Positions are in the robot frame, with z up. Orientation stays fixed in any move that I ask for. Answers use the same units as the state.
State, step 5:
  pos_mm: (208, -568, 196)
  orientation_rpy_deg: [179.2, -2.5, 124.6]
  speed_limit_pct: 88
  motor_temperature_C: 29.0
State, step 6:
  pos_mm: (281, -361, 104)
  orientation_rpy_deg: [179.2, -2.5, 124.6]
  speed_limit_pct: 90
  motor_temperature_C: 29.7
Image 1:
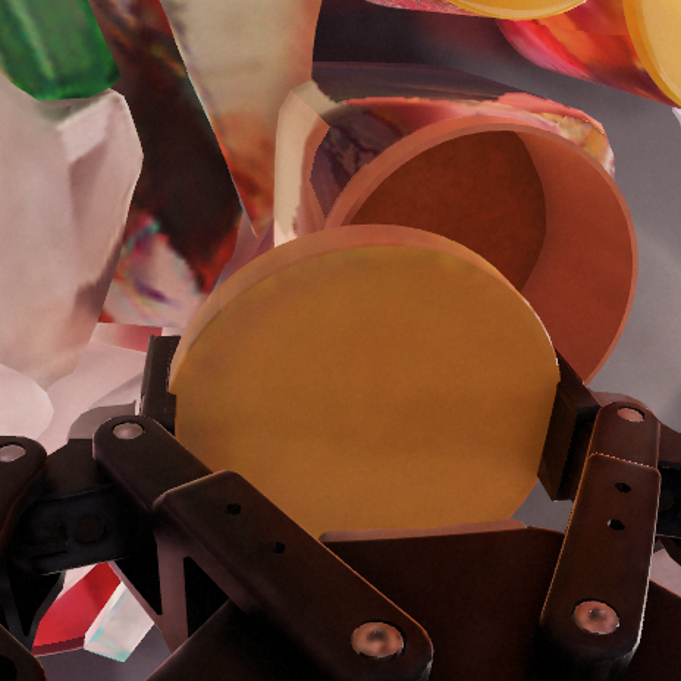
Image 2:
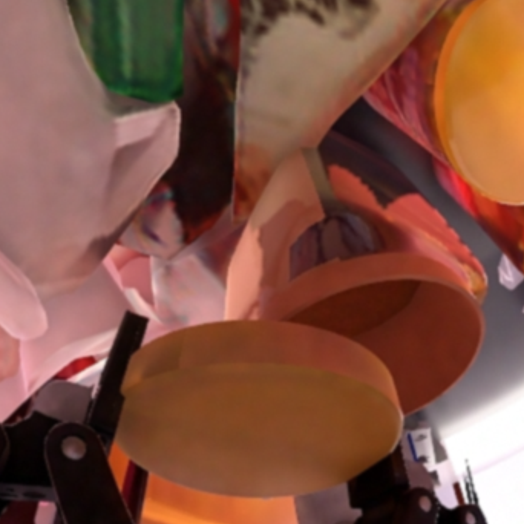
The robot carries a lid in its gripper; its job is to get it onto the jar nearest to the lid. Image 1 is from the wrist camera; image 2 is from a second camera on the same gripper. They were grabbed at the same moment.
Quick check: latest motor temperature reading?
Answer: 29.7 C
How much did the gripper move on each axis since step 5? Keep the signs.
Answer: (73, 207, -92)
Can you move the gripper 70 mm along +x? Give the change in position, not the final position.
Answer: (70, 0, 0)
